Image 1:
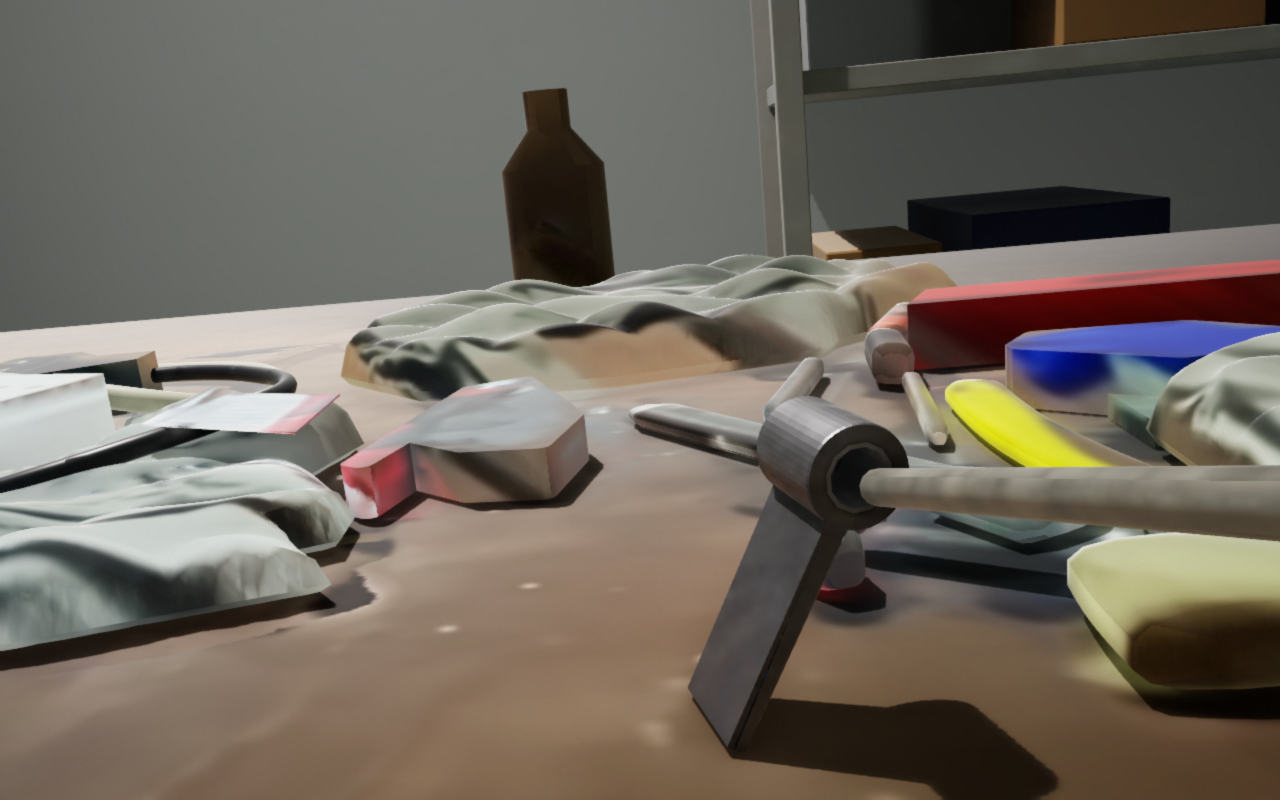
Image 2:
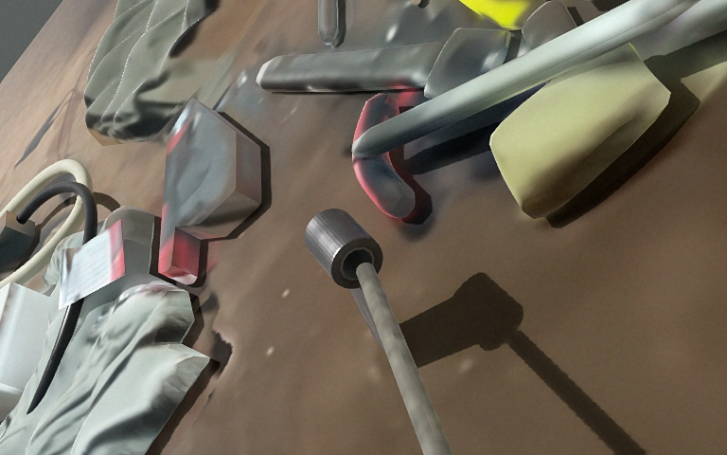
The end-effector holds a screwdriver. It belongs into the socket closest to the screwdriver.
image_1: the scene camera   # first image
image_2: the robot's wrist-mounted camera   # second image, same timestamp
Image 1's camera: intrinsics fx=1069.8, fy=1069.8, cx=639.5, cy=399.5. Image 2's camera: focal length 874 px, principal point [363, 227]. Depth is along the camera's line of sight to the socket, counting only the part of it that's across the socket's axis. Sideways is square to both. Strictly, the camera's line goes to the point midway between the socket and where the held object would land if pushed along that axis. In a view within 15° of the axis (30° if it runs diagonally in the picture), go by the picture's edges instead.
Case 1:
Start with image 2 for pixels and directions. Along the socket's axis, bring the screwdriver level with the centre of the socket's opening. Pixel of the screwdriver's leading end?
[358, 263]
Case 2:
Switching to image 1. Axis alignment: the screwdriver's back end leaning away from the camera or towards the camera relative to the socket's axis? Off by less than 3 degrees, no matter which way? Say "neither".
Towards
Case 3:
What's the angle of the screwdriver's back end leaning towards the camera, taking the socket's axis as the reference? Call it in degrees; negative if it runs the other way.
14
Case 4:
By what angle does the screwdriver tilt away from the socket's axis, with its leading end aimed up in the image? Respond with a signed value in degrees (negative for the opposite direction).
-10
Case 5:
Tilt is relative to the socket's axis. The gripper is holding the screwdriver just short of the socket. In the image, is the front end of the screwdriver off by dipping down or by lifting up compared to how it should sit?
down
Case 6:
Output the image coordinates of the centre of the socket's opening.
[859, 477]
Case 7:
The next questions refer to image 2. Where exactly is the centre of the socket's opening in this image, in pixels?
[357, 263]
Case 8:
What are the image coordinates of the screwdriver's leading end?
[365, 271]
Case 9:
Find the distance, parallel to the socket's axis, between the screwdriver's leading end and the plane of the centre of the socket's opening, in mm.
4.7 mm
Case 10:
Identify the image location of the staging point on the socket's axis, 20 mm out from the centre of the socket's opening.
[389, 299]
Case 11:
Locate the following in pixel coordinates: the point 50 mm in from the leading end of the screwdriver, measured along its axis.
[402, 364]
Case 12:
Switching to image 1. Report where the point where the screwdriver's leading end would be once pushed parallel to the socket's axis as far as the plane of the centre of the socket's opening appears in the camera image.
[861, 478]
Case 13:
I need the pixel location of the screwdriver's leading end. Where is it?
[877, 487]
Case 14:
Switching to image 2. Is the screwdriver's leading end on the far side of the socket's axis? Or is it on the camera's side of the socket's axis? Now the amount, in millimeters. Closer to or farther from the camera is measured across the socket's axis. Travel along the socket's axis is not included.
0.0 mm
